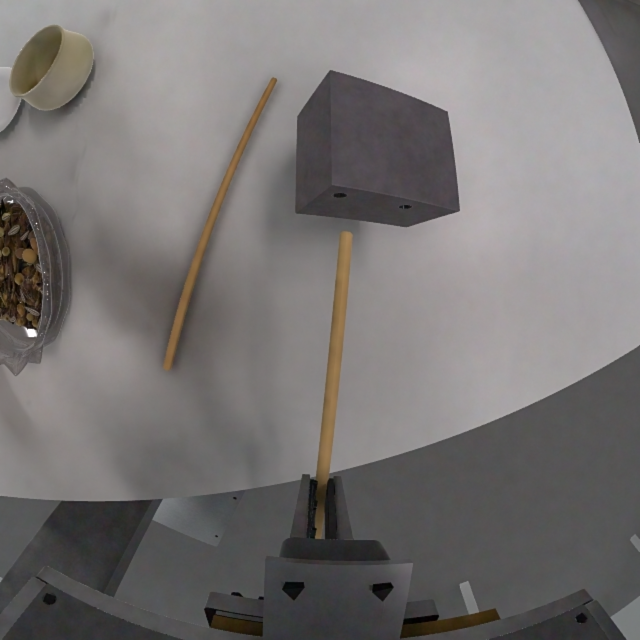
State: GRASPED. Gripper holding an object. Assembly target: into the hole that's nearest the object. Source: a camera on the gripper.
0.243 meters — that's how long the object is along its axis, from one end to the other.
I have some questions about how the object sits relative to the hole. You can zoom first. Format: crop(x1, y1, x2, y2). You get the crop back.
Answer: crop(300, 140, 460, 300)
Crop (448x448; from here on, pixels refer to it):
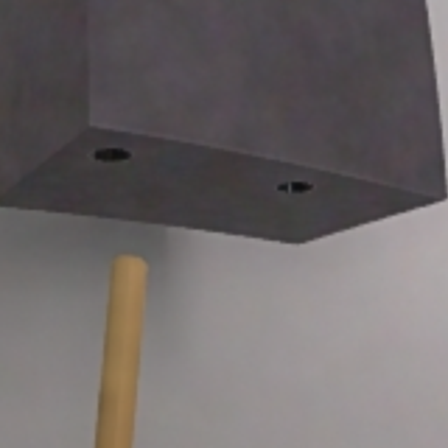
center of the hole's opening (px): (111, 155)
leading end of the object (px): (130, 256)
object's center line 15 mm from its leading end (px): (120, 367)
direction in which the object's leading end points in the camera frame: [0.08, -0.97, -0.24]
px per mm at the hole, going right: 7.0
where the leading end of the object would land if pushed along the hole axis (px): (128, 138)
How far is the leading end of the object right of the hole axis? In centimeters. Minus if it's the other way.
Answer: +0.2
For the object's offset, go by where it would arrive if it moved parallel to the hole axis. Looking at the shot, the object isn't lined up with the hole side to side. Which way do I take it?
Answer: Left
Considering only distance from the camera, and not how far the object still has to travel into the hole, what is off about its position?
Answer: It is too close to the camera
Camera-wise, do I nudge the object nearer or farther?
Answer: farther
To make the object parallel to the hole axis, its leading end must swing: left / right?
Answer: left
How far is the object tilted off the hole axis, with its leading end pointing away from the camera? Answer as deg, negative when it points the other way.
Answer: -10.7
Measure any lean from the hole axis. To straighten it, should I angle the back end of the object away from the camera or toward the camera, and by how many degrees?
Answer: Toward the camera, 10.7 degrees
